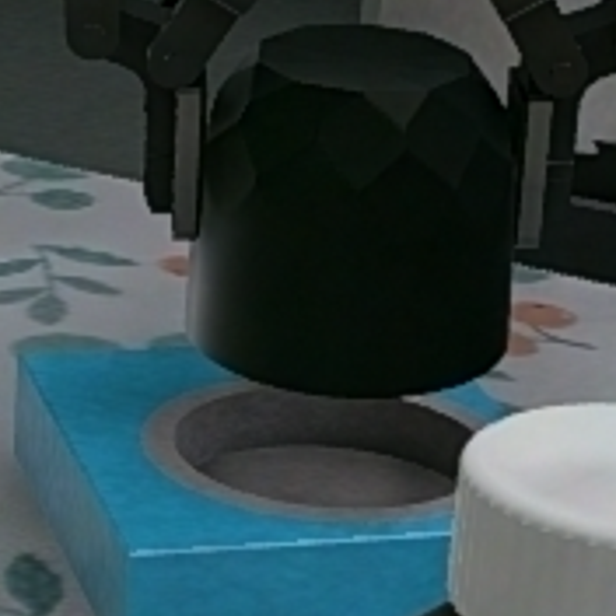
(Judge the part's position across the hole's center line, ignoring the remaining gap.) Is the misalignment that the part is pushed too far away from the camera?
No
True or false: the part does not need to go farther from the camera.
False
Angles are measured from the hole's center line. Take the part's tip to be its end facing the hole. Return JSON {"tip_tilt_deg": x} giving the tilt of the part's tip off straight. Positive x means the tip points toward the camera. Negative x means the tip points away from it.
{"tip_tilt_deg": -5.0}
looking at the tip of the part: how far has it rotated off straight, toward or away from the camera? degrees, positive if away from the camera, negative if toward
+5.0°
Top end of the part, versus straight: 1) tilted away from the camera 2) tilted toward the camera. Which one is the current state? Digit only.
2
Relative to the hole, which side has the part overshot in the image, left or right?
Right
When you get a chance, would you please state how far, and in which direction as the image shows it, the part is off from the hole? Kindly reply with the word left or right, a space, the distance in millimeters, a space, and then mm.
right 2 mm
